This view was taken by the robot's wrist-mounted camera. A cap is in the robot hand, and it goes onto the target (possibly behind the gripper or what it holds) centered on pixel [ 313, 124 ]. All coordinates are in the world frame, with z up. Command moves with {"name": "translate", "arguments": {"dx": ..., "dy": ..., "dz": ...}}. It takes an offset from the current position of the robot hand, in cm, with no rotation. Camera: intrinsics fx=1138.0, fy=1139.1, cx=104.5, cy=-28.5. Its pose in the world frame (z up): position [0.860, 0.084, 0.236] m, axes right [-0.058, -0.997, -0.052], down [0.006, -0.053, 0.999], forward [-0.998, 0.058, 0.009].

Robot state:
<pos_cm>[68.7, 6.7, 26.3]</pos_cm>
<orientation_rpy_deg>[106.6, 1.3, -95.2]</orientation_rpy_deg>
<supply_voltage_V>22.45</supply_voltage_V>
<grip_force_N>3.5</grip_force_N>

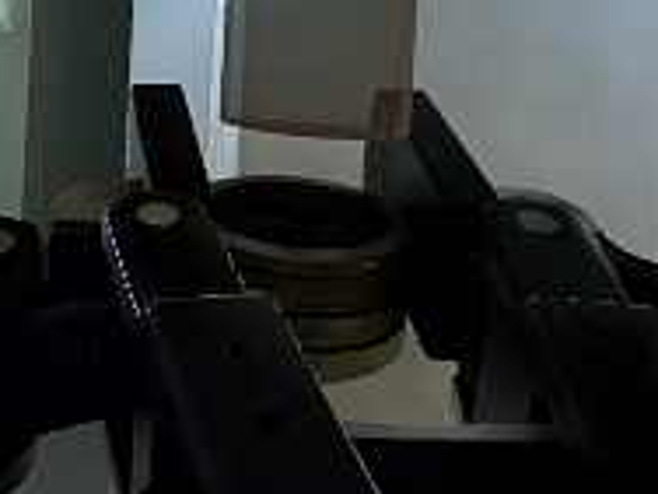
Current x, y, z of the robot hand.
[68.7, 6.7, 26.3]

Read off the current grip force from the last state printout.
3.5 N

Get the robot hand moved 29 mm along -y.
{"name": "translate", "arguments": {"dx": 0.0, "dy": -2.9, "dz": 0.0}}
